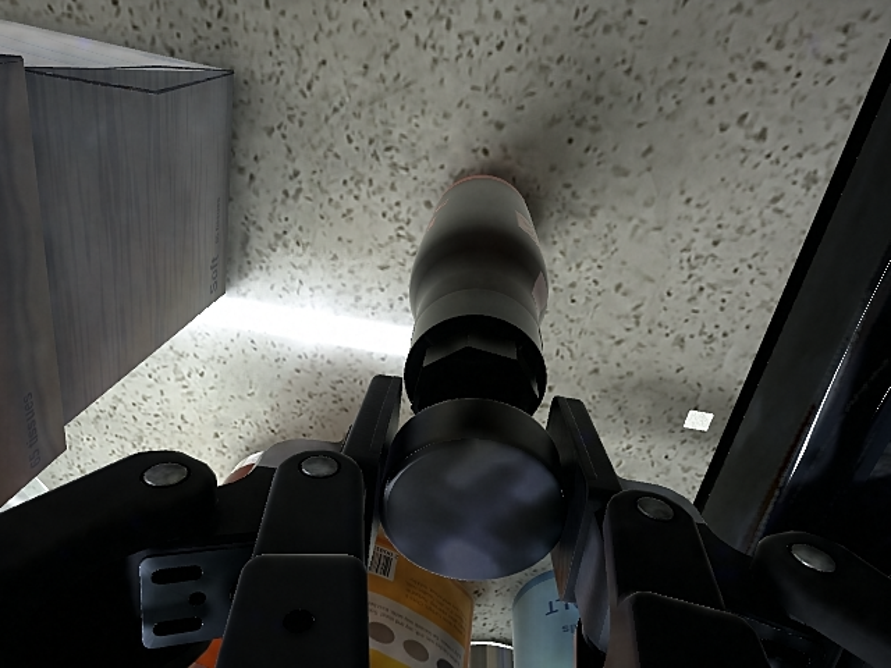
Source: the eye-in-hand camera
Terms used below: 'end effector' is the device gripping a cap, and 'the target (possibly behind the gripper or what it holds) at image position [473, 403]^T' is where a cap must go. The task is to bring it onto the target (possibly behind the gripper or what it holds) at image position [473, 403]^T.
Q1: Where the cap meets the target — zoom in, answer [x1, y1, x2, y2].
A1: [310, 280, 580, 550]
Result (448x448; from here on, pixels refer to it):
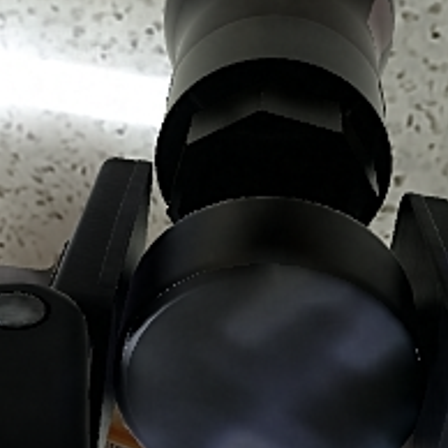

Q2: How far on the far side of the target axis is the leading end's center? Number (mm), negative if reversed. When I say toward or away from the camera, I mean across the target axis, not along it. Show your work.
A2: Leading end at (269, 312), target at (270, 205)
Gap along the axis ≈ 15.9 mm
Pushed straight on, it lands at (272, 234)
Its miss has a component of 28.5 px away from the camera
Scale that way ≈ 6.61 px/mm
Offset = 28.5 / 6.61 = 4.3 mm
Answer: +4.3

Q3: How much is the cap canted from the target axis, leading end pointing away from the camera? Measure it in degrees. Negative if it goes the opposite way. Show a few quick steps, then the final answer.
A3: If it were straight, the cap would be seen about 38° from end-on
It's seen about 40° from end-on
Its tail end leans 40 - 38 = 2° away from the camera, so its leading end points towards the camera
Answer: -2
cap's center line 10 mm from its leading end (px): (268, 375)
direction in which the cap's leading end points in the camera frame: [0.05, -0.44, 0.90]
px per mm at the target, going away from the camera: 6.7
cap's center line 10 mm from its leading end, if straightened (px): (266, 373)
